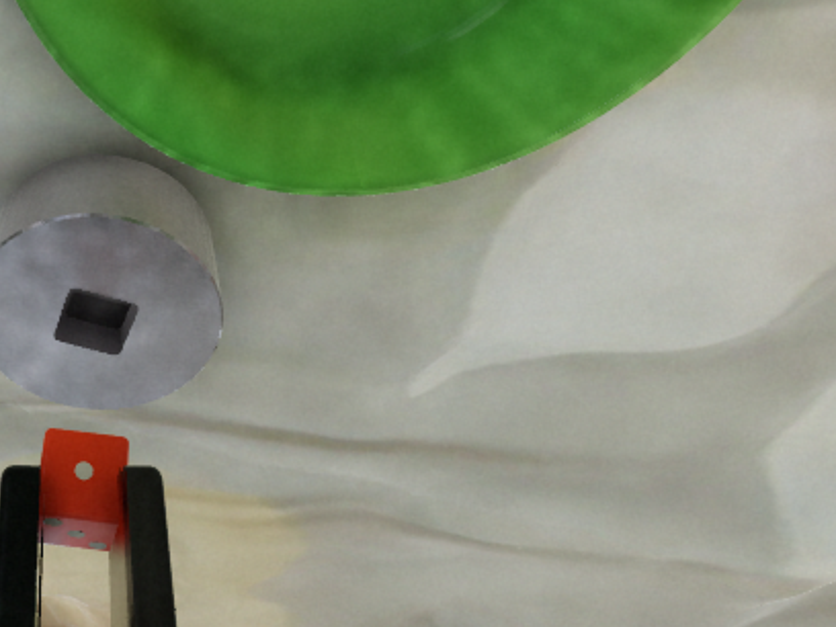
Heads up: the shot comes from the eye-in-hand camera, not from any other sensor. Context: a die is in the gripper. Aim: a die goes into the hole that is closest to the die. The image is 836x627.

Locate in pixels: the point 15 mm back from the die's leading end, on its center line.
[76, 531]
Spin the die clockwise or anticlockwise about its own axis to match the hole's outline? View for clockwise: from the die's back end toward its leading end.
clockwise
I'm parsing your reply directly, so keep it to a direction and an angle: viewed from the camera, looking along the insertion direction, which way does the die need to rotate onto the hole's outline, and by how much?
clockwise 10°
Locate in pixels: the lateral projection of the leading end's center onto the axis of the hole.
[84, 441]
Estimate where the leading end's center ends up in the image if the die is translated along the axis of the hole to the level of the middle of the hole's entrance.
[96, 330]
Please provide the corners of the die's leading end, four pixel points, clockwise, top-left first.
[45, 423], [130, 434], [120, 471], [43, 462]
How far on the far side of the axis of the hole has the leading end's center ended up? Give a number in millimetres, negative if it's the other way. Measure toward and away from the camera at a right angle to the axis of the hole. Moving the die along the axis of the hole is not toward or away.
2.1
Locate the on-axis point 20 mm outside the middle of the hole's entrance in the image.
[89, 387]
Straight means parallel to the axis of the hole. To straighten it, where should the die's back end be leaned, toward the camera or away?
It should be leaned toward the camera.
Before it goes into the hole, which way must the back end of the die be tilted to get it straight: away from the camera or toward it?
The back end must be tilted 13° toward the camera.
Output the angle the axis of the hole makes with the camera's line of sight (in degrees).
41°
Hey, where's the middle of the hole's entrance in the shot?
[95, 322]
